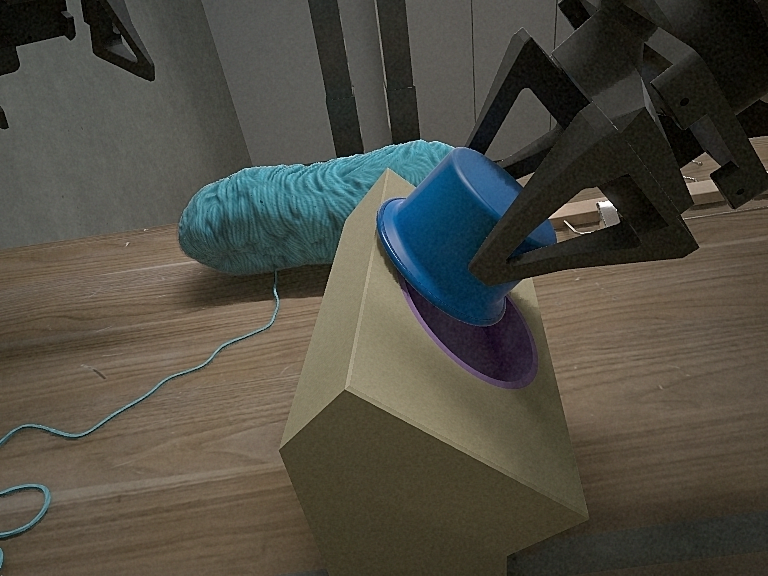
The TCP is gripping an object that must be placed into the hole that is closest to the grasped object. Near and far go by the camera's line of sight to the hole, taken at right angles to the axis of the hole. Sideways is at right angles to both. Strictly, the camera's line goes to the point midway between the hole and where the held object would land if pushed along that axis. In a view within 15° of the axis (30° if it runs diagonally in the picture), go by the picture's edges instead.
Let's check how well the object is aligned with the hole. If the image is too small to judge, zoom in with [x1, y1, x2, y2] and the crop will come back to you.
[260, 90, 680, 510]
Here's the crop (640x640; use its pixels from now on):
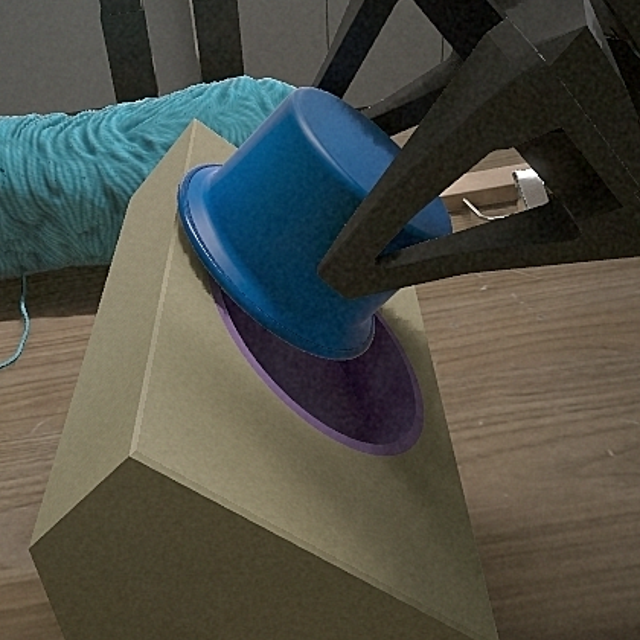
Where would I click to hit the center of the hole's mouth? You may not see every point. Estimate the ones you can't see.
(320, 330)
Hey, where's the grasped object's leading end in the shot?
(277, 259)
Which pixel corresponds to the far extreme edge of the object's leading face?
(315, 230)
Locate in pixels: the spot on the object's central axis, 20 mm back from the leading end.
(318, 218)
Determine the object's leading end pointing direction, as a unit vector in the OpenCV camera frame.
[-0.59, 0.61, 0.53]
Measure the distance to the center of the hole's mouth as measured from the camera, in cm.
25.0 cm
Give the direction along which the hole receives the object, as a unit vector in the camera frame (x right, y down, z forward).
[-0.58, 0.61, 0.54]
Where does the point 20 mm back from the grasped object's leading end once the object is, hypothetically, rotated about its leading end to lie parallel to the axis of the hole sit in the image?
(318, 218)
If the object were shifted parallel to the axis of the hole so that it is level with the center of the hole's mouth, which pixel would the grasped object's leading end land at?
(270, 265)
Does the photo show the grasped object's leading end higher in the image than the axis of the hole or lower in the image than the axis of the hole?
higher
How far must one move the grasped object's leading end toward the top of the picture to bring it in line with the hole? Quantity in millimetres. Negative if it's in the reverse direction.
-26.6
